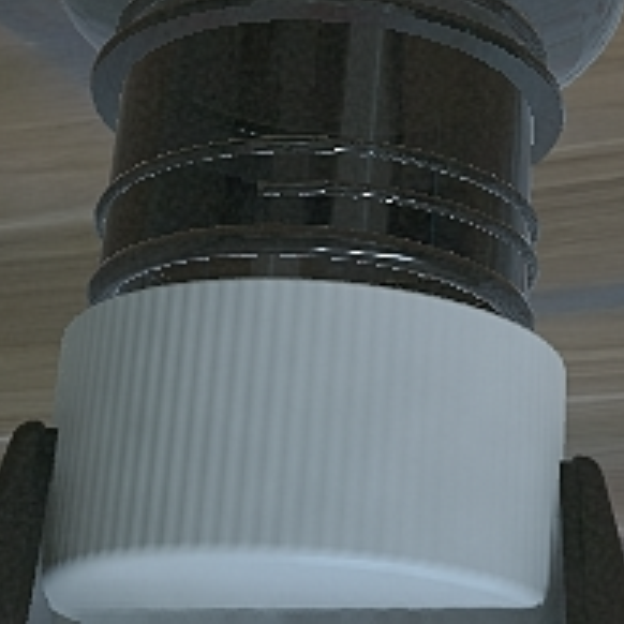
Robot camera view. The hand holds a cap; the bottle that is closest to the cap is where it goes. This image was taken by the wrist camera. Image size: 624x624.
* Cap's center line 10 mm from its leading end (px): (304, 496)
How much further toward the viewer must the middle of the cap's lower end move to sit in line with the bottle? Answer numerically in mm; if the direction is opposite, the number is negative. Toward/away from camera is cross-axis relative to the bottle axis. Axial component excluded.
2.1
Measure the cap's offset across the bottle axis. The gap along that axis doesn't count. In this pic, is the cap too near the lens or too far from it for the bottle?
Too far
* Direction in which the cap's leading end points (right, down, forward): [0.05, -0.89, 0.44]
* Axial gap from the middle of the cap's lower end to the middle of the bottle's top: 1.8 mm
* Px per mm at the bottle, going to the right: 13.5
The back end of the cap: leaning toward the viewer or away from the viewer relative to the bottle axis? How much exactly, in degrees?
0°
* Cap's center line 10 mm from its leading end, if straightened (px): (303, 495)
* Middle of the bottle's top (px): (309, 330)
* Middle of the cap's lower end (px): (313, 362)
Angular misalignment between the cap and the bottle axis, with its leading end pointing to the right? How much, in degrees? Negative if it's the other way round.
0
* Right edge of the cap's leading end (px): (563, 379)
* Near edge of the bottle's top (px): (315, 249)
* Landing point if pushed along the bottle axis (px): (315, 339)
